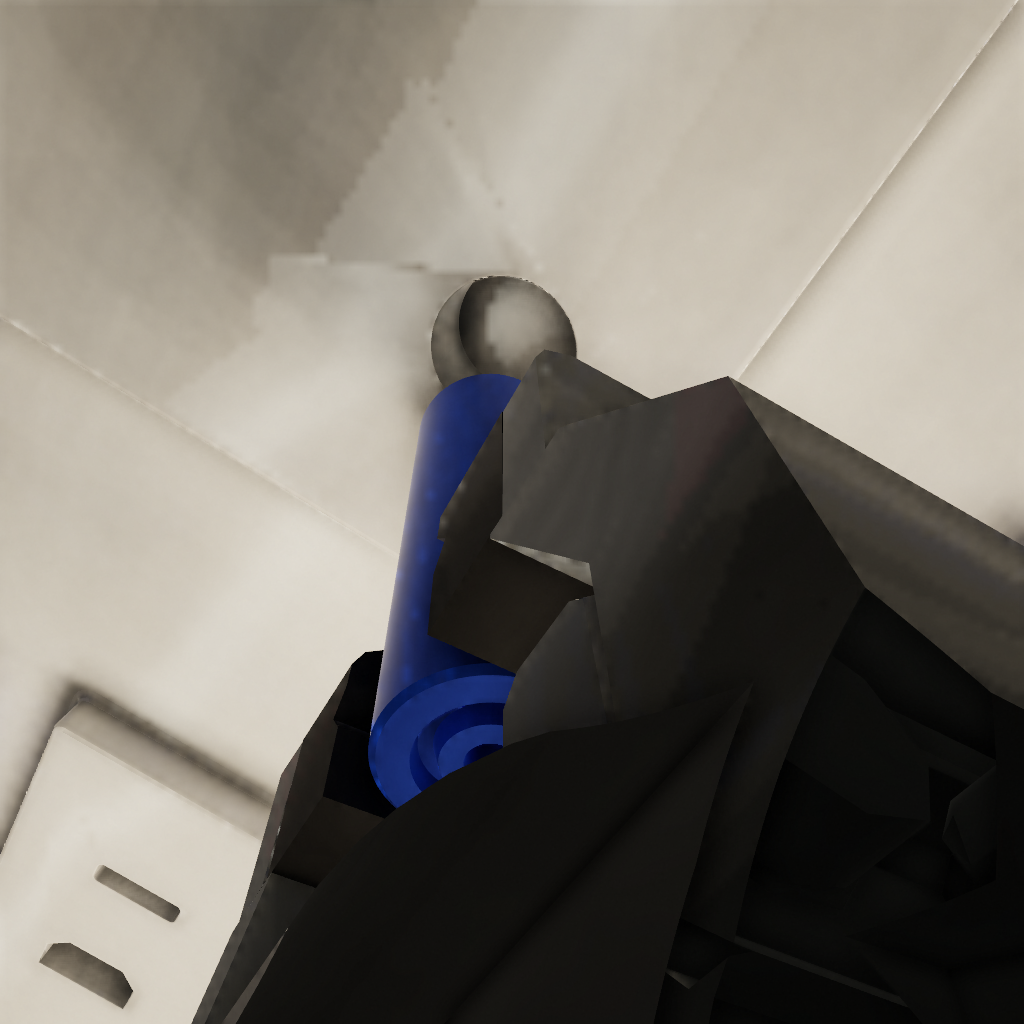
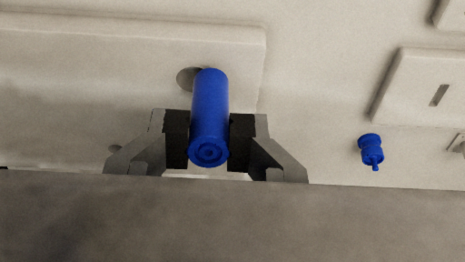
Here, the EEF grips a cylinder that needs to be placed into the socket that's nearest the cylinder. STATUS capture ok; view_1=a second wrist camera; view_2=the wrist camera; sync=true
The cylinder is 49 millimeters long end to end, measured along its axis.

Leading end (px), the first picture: (490, 438)
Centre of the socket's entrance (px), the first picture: (502, 351)
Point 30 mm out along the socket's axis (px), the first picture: (436, 433)
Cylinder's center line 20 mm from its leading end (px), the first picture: (490, 530)
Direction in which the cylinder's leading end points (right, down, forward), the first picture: [-0.02, -0.50, 0.86]
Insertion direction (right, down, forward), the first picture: [0.18, -0.39, 0.90]
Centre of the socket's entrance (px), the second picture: (194, 80)
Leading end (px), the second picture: (211, 82)
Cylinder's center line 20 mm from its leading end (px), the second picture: (210, 107)
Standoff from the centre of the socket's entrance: 5 mm
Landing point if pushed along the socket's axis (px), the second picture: (211, 75)
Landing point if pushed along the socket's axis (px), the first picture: (498, 425)
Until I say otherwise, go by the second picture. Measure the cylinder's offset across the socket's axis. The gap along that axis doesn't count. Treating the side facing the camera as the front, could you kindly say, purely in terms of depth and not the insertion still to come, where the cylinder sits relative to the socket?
In front of it
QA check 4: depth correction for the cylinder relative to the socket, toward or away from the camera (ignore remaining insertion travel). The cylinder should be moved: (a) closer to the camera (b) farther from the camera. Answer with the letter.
b
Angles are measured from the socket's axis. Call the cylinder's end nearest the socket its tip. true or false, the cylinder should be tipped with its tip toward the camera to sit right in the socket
true
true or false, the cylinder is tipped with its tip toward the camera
false
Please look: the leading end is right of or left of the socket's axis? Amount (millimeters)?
8 mm right
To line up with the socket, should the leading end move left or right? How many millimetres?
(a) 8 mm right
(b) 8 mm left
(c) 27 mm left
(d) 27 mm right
b
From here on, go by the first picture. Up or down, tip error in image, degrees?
Up 7°
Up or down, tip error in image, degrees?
Up 7°
